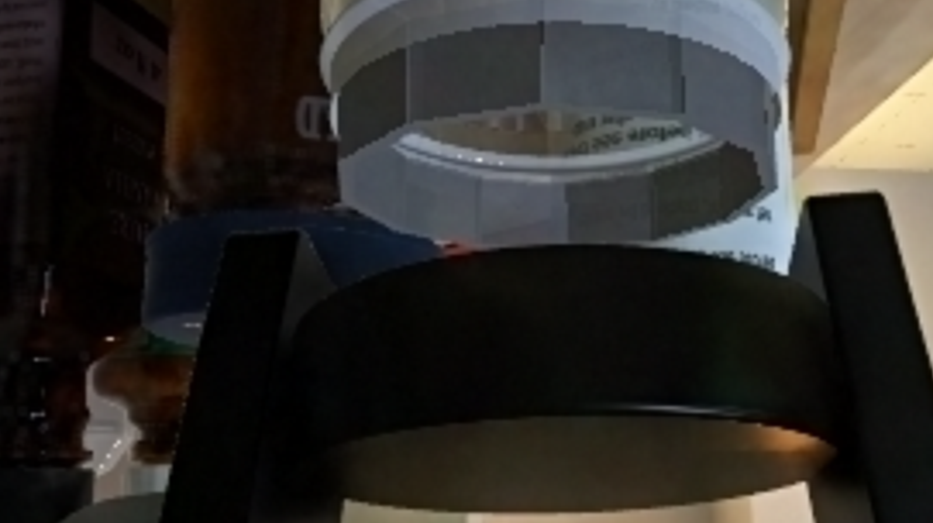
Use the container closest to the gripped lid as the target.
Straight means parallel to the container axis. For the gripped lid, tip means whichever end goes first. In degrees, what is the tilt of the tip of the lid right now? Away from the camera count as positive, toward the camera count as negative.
+9°
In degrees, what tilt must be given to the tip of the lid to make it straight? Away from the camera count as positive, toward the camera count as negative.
-9°
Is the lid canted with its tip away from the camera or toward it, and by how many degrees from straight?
Tip away from the camera, 9°
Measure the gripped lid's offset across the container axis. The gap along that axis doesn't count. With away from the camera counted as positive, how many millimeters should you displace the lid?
2.2 mm
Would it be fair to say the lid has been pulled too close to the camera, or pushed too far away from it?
pulled
